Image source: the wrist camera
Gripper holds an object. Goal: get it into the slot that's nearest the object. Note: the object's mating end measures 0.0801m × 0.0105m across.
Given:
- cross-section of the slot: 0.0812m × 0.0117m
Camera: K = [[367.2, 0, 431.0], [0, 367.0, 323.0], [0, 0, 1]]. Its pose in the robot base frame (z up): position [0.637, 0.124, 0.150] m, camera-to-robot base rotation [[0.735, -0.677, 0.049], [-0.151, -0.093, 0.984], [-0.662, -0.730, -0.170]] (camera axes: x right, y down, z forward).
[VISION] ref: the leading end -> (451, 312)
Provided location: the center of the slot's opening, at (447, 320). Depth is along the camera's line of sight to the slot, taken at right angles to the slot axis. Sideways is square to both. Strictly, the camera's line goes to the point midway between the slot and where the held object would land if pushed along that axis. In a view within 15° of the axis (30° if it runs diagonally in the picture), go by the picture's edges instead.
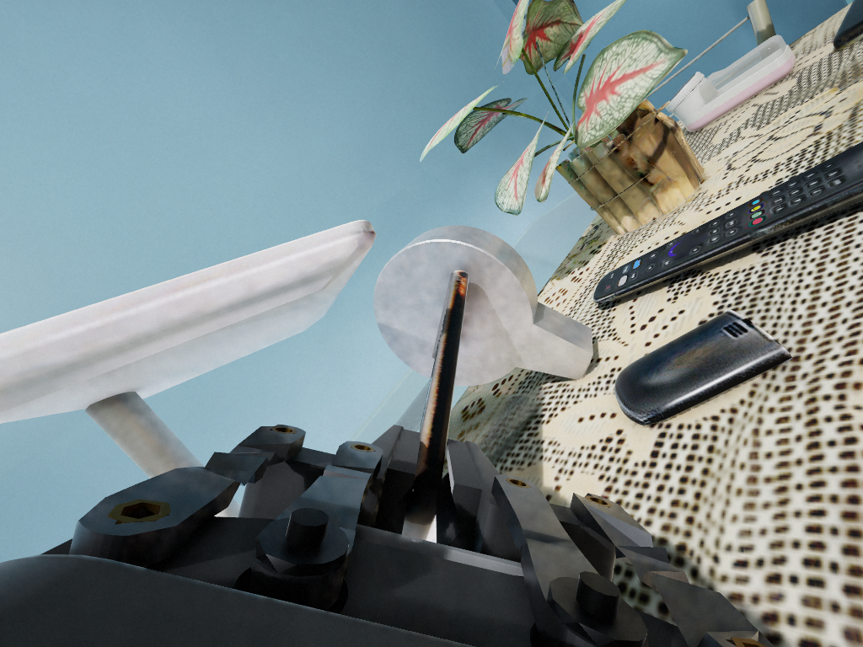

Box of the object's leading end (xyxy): [439, 271, 466, 347]
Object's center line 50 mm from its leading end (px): (443, 356)
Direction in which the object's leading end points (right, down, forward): [0.15, -0.59, 0.79]
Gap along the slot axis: 4 mm
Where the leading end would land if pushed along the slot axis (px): (453, 310)
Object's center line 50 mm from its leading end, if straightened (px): (429, 348)
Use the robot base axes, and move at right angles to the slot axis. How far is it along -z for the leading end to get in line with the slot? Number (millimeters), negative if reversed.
+4
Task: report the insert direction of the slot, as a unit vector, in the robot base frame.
[0.61, 0.79, 0.00]
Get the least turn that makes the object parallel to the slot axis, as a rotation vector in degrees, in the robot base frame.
[-9, 7, -4]
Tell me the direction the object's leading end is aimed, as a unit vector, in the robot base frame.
[0.55, 0.81, 0.20]
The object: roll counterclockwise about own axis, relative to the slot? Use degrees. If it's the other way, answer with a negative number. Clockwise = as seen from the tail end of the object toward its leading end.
+0.3
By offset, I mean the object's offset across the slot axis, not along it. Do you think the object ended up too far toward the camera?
Yes
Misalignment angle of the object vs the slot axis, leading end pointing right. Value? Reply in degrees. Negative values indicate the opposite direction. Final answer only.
-12.0
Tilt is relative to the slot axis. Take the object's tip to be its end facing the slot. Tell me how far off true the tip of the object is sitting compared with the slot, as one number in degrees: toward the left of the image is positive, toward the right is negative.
12.0°
